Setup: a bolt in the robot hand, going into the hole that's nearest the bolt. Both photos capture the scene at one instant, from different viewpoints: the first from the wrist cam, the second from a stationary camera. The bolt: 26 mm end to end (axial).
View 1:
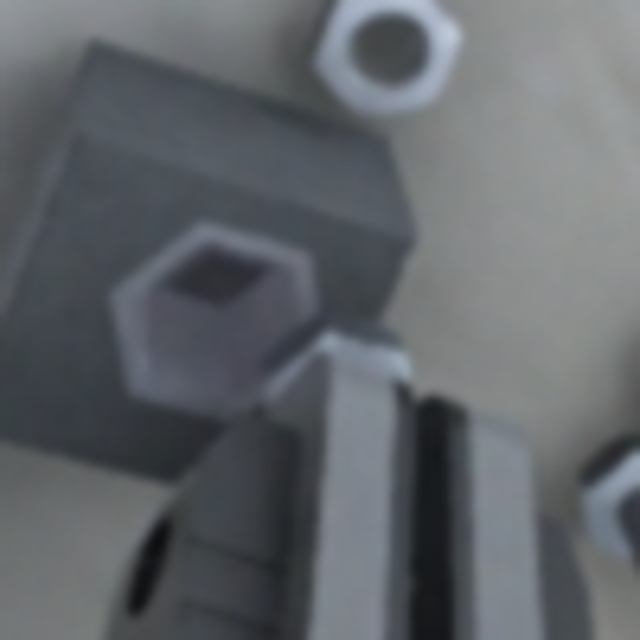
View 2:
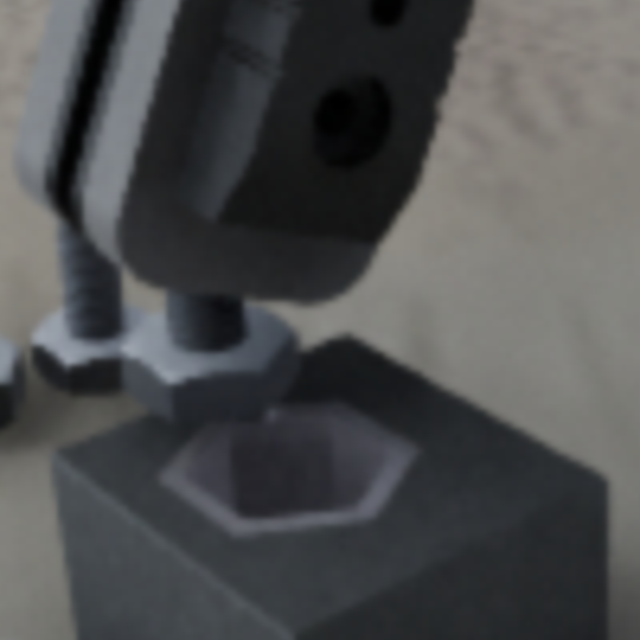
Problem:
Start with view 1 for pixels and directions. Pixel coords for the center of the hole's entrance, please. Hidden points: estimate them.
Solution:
(219, 324)

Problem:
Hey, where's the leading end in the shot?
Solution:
(333, 377)

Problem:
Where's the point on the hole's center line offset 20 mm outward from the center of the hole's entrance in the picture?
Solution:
(229, 474)

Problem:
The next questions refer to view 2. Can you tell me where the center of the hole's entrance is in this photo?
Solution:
(289, 464)

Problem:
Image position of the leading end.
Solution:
(213, 385)

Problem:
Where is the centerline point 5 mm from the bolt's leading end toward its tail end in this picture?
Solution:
(207, 326)

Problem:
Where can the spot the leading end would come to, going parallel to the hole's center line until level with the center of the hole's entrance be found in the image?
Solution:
(215, 405)

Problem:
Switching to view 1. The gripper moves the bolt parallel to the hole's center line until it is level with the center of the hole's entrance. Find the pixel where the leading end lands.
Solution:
(330, 365)

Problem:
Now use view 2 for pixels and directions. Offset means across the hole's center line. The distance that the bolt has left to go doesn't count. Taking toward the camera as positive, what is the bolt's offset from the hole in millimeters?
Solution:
-9.0 mm

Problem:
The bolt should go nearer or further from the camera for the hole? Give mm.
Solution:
Nearer, 9.0 mm.

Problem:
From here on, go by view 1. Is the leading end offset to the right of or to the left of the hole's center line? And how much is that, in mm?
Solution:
right, 8.7 mm
